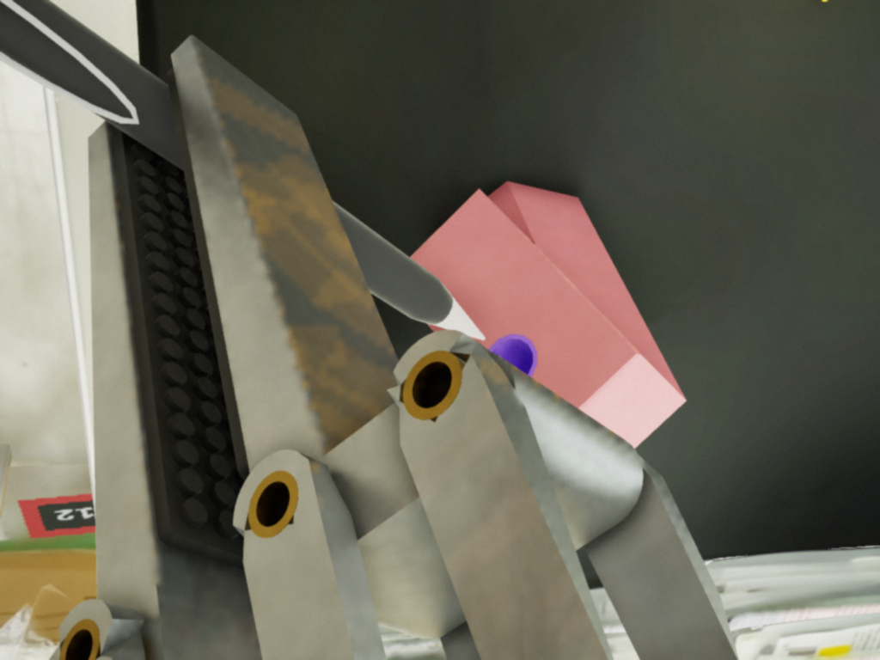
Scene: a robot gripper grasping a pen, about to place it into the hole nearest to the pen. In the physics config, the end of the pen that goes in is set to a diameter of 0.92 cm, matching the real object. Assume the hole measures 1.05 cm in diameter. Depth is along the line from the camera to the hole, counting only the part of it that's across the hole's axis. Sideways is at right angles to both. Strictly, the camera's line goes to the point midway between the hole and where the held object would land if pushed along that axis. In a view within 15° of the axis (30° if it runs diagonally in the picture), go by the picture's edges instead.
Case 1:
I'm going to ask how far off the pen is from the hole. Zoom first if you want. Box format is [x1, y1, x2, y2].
[360, 220, 620, 480]
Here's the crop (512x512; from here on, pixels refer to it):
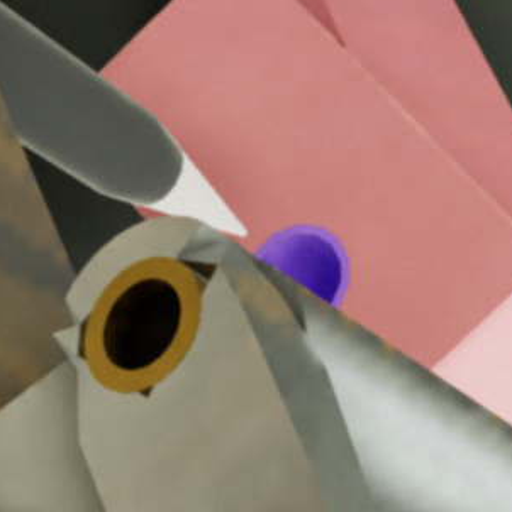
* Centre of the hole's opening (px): (297, 278)
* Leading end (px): (244, 233)
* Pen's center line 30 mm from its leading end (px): (52, 103)
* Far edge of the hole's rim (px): (264, 254)
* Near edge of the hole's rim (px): (330, 303)
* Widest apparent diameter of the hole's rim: 96 px
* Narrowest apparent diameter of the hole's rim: 81 px
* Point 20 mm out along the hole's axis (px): (214, 217)
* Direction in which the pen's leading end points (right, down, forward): [0.61, 0.40, 0.69]
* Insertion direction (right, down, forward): [0.47, 0.33, 0.82]
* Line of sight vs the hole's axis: 31°
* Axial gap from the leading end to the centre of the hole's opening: 17.4 mm
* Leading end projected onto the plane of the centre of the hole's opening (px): (314, 286)
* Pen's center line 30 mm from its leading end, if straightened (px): (97, 123)

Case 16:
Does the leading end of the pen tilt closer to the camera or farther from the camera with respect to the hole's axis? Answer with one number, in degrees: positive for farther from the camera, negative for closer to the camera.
-12

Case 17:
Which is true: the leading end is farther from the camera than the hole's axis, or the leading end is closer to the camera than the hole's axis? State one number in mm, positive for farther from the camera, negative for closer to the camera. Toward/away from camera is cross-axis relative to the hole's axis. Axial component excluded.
-2.3
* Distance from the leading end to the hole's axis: 2.4 mm
